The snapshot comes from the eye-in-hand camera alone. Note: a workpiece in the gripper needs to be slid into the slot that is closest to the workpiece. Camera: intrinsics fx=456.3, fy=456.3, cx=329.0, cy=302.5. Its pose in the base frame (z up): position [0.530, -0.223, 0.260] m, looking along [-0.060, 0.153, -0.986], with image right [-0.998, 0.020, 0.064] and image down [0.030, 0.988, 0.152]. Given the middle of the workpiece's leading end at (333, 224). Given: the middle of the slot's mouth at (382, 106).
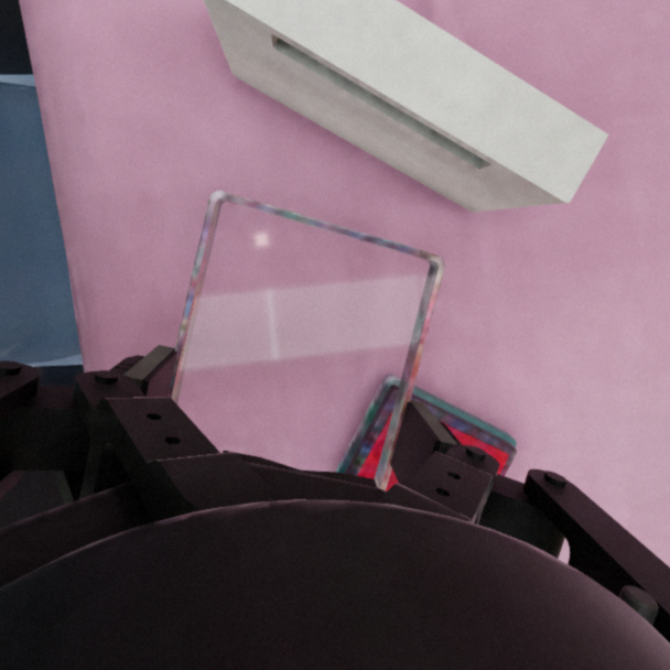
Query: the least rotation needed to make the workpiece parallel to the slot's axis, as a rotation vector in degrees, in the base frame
[-1, 1, -12]
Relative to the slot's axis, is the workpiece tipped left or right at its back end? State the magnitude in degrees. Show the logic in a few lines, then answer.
Leading end at (333, 224)
50 mm back along its center line: (290, 371)
If it were straight, that would be at (262, 359)
The difference has a component of 30.4 px right
At about 3.03 px/mm, that's 30.4 / 3.03 = 10.0 mm
Its back end leans asin(10.0 / 50) = 12° that way, so its leading end points left
So: 12° right
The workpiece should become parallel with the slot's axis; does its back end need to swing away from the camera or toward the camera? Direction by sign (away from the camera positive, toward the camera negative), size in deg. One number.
1
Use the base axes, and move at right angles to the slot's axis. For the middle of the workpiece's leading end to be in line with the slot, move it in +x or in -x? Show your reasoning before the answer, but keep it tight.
Move right ≈ -3.2 mm, along [-0.87, 0.48, 0.04]
Move away from the camera ≈ 3.3 mm, along [-0.04, 0.02, -1.00]
x: -3.2 × -0.87 + 3.3 × -0.04 = 2.7 mm
So: +x
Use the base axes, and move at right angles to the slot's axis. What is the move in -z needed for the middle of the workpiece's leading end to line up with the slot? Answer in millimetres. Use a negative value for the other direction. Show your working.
Move right ≈ -3.2 mm, along [-0.87, 0.48, 0.04]
Move away from the camera ≈ 3.3 mm, along [-0.04, 0.02, -1.00]
z: -3.2 × 0.04 + 3.3 × -1.0 = -3.4 mm
So: 3.4
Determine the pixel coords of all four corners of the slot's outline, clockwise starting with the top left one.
(271, 33), (492, 164), (479, 169), (273, 47)
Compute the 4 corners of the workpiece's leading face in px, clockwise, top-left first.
(213, 187), (447, 257), (437, 256), (218, 191)
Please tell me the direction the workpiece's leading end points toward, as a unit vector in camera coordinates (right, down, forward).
[0.28, -0.96, -0.10]
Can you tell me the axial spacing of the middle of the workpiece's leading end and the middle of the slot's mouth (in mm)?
40.1
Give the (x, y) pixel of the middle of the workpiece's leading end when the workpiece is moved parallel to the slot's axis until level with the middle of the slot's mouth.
(393, 108)
